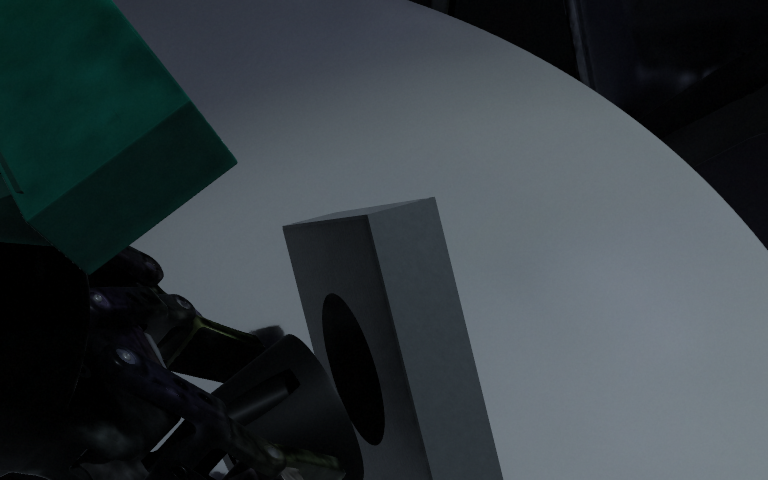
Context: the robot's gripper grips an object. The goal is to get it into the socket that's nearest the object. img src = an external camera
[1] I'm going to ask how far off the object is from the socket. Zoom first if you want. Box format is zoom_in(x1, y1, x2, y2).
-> zoom_in(200, 170, 510, 480)
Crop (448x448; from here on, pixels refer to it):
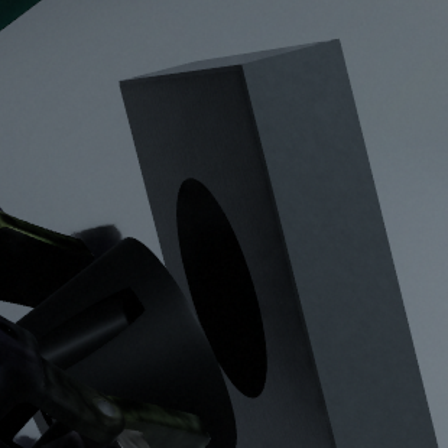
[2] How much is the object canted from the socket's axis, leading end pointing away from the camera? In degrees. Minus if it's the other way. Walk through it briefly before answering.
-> If it were straight, the object would be seen about 76° from end-on
It's seen about 76° from end-on
Its rear end leans 76 - 76 = 0°
Answer: 0
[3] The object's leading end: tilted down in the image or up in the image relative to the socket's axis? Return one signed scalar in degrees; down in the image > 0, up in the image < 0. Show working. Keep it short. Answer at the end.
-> Leading end at (175, 346)
20 mm back along its center line: (107, 380)
If it were straight, that would be at (103, 370)
The difference has a component of 11.2 px down in the image
At about 3.92 px/mm, that's 11.2 / 3.92 = 2.9 mm
Its rear end leans asin(2.9 / 20) = 8° that way, so its leading end points up in the image
Answer: -8
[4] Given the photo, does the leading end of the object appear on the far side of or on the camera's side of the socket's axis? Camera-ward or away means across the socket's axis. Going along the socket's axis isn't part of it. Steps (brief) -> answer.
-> Leading end at (175, 346), socket at (219, 287)
Gap along the axis ≈ 22.5 mm
Pushed straight in, it lands at (253, 320)
Its miss has a component of 22.8 px towards the camera
Scale that way ≈ 1.02 px/mm
Offset = 22.8 / 1.02 = 22.4 mm
Answer: Camera's side
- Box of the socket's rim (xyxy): [176, 178, 266, 397]
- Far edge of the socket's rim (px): (191, 298)
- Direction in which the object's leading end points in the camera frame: [0.85, -0.38, 0.37]
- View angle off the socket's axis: 74°
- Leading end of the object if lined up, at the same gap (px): (144, 311)
